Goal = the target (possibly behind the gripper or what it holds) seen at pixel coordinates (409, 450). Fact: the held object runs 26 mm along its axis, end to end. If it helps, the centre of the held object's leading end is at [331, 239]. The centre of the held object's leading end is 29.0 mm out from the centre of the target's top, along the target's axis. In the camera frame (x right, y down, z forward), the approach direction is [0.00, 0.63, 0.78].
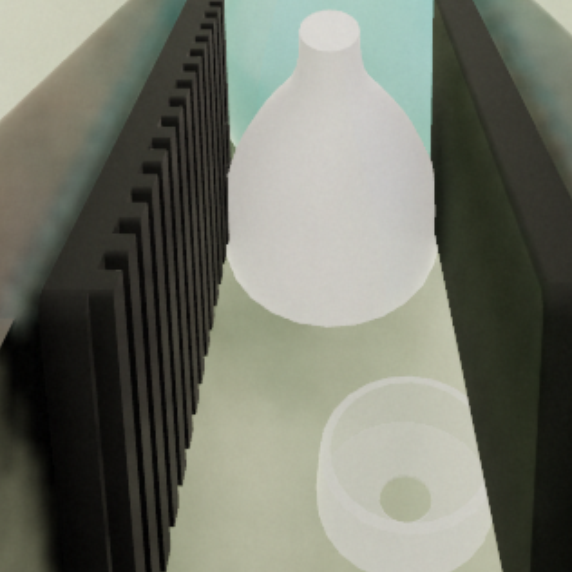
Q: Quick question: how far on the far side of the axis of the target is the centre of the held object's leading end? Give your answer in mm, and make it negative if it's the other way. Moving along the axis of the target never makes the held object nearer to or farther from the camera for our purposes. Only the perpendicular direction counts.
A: +5

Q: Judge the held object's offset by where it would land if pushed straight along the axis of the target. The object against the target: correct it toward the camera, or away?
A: toward the camera

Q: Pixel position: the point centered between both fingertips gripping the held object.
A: [330, 113]

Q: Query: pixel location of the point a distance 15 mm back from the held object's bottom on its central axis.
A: [331, 128]

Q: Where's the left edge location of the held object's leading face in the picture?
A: [224, 235]

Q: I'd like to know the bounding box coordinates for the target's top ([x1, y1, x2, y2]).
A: [319, 374, 499, 532]

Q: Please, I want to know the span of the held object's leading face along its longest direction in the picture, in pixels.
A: 214

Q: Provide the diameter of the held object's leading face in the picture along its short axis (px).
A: 169

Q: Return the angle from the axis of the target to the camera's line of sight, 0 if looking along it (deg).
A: 30

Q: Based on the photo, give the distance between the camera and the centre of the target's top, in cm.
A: 14.1 cm

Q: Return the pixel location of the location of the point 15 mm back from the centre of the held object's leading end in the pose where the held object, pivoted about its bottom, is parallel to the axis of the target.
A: [330, 126]

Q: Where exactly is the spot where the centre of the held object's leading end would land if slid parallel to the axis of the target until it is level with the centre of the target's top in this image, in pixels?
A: [332, 406]

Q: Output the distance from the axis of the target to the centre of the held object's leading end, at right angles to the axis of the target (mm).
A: 10
